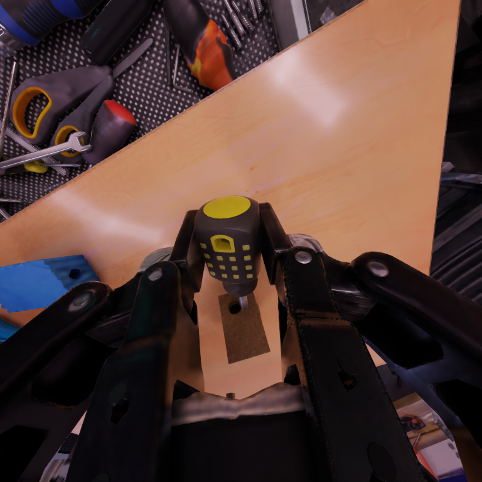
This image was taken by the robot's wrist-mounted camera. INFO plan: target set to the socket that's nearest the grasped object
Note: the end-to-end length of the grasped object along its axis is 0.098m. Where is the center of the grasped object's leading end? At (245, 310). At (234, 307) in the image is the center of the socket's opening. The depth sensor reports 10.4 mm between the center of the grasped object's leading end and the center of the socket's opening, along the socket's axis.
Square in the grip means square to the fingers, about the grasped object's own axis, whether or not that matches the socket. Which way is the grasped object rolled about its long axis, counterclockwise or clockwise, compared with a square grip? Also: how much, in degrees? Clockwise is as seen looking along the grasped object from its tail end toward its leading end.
Can't tell exactly from this view: probably between 24° clockwise and 13° counterclockwise. I'd look again from closer, or from another side.
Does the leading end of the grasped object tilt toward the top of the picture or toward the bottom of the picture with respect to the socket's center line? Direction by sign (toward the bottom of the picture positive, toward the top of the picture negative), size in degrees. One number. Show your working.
Leading end at (245, 310)
50 mm back along its center line: (239, 272)
If it were straight, that would be at (240, 290)
The difference has a component of 19.3 px toward the top of the picture
At about 1.57 px/mm, that's 19.3 / 1.57 = 12.3 mm
Its tail end leans asin(12.3 / 50) = 14° that way, so its leading end points toward the bottom of the picture
=> 14
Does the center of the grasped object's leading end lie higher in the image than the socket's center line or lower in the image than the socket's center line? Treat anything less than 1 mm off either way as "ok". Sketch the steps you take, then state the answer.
Leading end at (245, 310), socket at (234, 307)
Gap along the axis ≈ 10.4 mm
Pushed straight in, it lands at (246, 313)
Its miss has a component of 6.4 px toward the bottom of the picture
Scale that way ≈ 1.18 px/mm
Offset = 6.4 / 1.18 = 5.4 mm
=> Lower
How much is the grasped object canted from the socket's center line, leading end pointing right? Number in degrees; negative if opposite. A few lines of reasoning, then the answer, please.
Leading end at (245, 310)
50 mm back along its center line: (239, 272)
If it were straight, that would be at (240, 290)
The difference has a component of 1.8 px left
At about 1.64 px/mm, that's 1.8 / 1.64 = 1.1 mm
Its tail end leans asin(1.1 / 50) = 1° that way, so its leading end points right
=> 1
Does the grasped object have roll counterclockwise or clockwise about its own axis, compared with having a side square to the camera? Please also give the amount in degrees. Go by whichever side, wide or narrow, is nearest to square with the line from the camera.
Can't tell exactly from this view: somewhere between 16° clockwise and 22° counterclockwise. A closer look or another angle would help.
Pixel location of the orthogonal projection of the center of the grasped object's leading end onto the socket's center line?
(233, 304)
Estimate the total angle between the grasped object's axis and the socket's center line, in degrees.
14°
